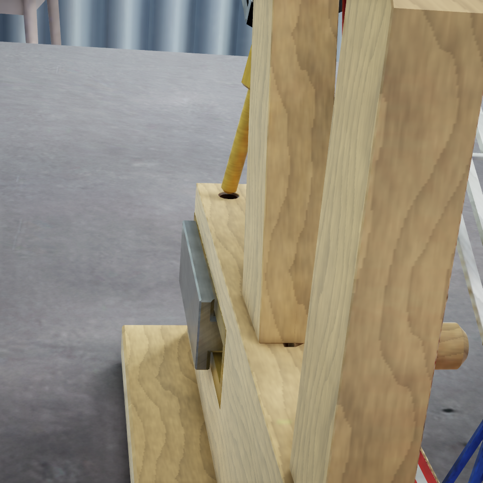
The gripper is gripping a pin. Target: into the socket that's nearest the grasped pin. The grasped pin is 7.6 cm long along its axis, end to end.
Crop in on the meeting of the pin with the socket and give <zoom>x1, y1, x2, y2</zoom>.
<zoom>190, 120, 310, 240</zoom>
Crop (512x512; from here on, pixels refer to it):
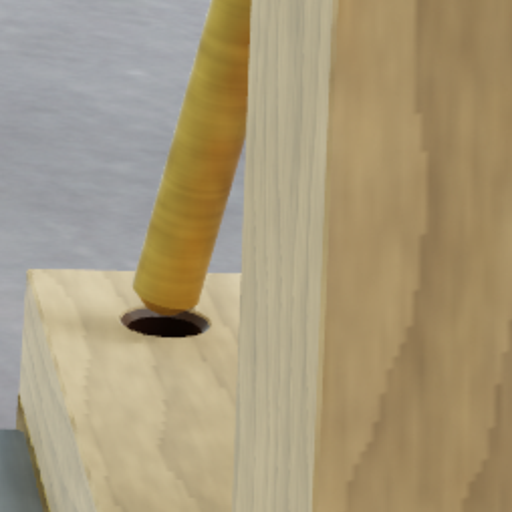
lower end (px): (161, 306)

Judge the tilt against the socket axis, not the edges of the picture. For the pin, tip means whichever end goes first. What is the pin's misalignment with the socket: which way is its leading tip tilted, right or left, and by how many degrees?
Left, 10 degrees
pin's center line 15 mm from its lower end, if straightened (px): (173, 142)

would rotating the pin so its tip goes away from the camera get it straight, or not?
no

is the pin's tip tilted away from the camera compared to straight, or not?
yes
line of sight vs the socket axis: 70°
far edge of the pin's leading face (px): (163, 292)

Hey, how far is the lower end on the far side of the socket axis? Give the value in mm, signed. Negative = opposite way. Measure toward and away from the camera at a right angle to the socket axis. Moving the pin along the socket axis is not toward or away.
-2.9
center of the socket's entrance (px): (165, 321)
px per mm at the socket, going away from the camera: 3.9
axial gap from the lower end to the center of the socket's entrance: 2.4 mm
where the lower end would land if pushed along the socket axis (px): (159, 332)
